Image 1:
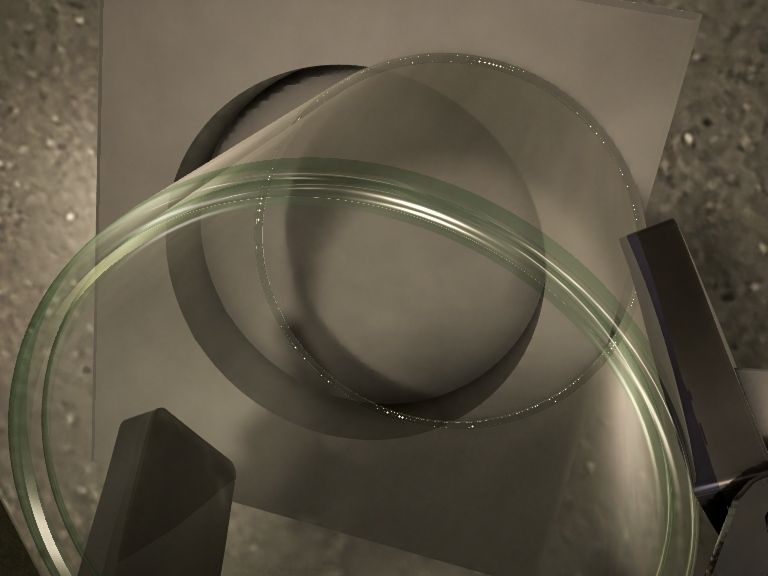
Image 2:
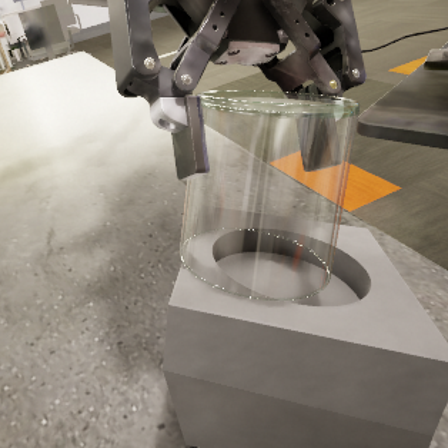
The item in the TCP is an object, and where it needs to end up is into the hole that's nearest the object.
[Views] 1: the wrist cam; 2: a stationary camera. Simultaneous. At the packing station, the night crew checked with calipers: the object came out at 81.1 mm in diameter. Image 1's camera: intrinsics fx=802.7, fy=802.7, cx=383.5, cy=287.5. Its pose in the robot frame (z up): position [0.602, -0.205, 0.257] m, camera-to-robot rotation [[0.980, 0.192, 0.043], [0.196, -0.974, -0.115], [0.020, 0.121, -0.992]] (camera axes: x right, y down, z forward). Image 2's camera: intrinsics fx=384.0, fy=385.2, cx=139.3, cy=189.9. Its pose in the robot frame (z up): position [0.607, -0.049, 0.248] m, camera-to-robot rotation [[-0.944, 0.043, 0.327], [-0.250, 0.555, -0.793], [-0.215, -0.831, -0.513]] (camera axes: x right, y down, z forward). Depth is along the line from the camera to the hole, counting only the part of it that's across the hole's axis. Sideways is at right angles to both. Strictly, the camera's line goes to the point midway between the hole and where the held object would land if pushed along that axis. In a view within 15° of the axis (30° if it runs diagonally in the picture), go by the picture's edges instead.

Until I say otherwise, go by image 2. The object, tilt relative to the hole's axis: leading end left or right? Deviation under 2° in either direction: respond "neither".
neither
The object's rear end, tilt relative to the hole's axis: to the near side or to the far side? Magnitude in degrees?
0°
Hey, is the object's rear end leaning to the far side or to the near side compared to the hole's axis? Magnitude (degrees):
0°
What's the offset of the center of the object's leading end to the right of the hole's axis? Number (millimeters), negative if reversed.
-18.9
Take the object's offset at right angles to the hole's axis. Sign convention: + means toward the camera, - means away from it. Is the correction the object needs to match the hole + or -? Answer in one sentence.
The correction is -.
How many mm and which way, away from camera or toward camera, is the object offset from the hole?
10.5 mm toward the camera.
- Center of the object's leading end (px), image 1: (442, 254)
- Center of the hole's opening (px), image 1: (345, 267)
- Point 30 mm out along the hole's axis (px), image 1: (300, 319)
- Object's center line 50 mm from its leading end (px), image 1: (395, 358)
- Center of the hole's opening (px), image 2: (287, 260)
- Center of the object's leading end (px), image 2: (251, 259)
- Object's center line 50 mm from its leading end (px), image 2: (263, 174)
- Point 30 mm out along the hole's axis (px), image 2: (297, 212)
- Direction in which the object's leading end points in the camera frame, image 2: [-0.03, 0.95, 0.32]
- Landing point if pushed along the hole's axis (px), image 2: (251, 260)
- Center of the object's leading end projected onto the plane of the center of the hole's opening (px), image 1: (442, 253)
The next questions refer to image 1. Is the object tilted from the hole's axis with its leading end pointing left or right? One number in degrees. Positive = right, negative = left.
-1
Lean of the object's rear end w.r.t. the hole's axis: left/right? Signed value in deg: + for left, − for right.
-1
